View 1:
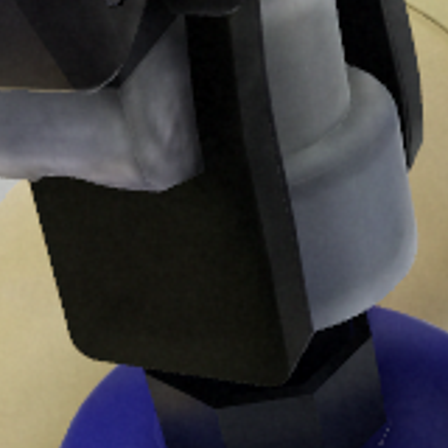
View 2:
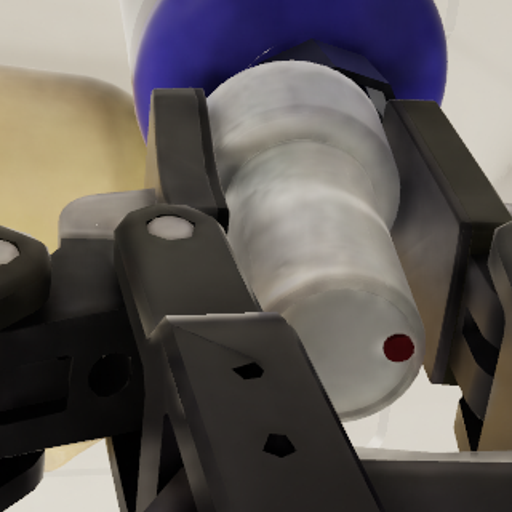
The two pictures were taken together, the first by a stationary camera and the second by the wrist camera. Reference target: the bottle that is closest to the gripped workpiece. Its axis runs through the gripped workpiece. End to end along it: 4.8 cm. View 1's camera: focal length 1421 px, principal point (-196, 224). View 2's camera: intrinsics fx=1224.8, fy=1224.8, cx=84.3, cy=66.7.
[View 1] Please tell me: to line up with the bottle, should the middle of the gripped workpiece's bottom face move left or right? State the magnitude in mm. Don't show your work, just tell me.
3.2 mm left
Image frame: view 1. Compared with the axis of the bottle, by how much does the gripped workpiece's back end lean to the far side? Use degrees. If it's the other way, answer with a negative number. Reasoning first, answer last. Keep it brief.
Leading end at (268, 255)
10 mm back along its center line: (251, 171)
If it were straight, that would be at (251, 178)
The difference has a component of 7.0 px to the far side
At about 6.36 px/mm, that's 7.0 / 6.36 = 1.1 mm
Its back end leans asin(1.1 / 10) = 6° that way, so its leading end points to the near side
Final answer: +6
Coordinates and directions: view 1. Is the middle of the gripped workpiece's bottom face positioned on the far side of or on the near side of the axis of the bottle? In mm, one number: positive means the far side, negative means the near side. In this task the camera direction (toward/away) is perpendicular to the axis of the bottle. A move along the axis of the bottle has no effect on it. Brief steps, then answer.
View 1: leading end at (268, 255), bottle at (249, 323)
View 2: leading end at (283, 150), bottle at (332, 140)
Let g be the gap along the axis, d the offset away from view 1's camera, and s the offset to the right in view 1
s ≈ 3.2 mm
In view 1 it looks 6.3 mm out along the axis: 0.73 g + 0.69 d - 0.01 s = 6.3
In view 2 it looks -6.3 mm across the axis (right is positive): -0.98 d + 0.19 s = -6.3
Solving: g = 2.0 mm, d = 7.0 mm
Final answer: +7.0
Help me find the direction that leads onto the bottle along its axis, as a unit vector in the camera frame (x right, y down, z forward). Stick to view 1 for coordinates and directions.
[0.35, 0.75, 0.56]
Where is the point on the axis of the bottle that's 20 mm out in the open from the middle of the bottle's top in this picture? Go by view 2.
(379, 204)
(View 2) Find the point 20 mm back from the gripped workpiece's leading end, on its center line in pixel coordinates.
(308, 221)
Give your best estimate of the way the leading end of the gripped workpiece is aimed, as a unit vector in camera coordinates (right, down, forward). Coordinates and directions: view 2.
[-0.01, -0.39, 0.92]
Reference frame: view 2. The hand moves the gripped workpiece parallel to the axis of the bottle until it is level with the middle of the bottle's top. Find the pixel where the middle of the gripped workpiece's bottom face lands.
(279, 144)
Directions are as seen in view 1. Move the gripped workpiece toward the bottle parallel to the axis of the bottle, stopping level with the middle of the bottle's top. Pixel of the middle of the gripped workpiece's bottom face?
(271, 270)
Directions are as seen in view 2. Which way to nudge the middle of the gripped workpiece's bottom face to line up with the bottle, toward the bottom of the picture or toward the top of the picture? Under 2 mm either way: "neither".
neither
